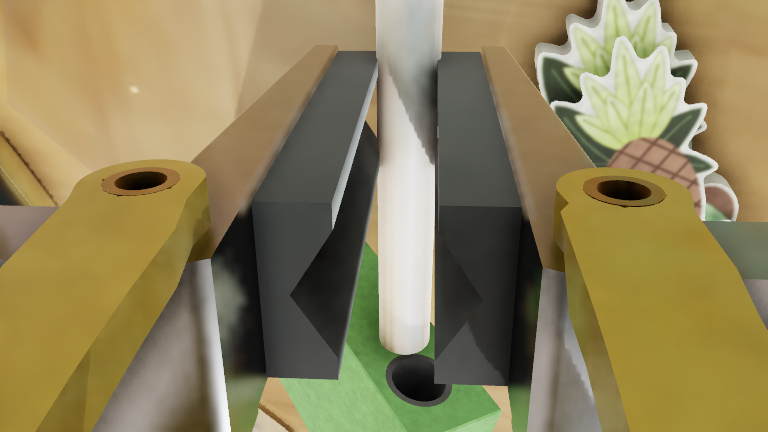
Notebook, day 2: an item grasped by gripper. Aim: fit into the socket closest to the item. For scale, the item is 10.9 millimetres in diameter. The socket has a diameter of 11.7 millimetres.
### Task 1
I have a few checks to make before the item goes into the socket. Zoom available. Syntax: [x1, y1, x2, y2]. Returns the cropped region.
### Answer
[250, 122, 560, 432]
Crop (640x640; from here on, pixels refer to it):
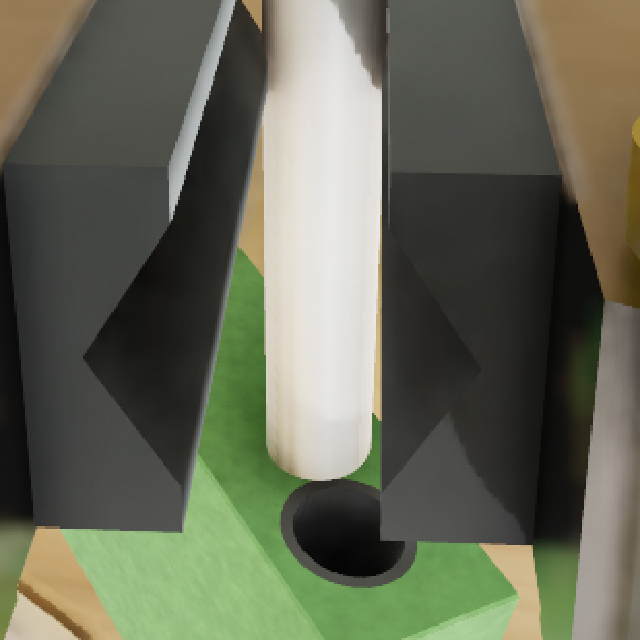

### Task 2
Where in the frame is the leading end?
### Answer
(318, 447)

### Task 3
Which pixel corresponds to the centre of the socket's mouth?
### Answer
(348, 531)

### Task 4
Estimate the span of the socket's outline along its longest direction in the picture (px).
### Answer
115

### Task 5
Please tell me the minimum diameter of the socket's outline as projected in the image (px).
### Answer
84

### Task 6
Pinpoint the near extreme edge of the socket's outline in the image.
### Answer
(336, 573)

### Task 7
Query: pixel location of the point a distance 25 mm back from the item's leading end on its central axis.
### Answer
(321, 259)

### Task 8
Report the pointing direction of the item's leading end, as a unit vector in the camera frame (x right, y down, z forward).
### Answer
[0.00, 0.83, 0.56]

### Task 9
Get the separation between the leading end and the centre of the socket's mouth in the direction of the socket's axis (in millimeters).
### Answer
2

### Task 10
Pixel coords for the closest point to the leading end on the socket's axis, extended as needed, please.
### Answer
(352, 520)

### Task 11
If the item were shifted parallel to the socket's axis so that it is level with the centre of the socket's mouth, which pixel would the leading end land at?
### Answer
(315, 458)

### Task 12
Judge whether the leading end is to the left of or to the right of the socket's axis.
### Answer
left

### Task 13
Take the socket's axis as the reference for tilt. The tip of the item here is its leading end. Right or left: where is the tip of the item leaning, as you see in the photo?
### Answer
right

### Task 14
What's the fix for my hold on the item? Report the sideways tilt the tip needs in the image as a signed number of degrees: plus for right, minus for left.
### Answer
-12°

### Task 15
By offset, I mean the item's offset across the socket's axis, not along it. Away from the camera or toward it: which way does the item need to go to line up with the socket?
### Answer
toward

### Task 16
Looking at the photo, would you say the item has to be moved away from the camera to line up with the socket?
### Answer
No
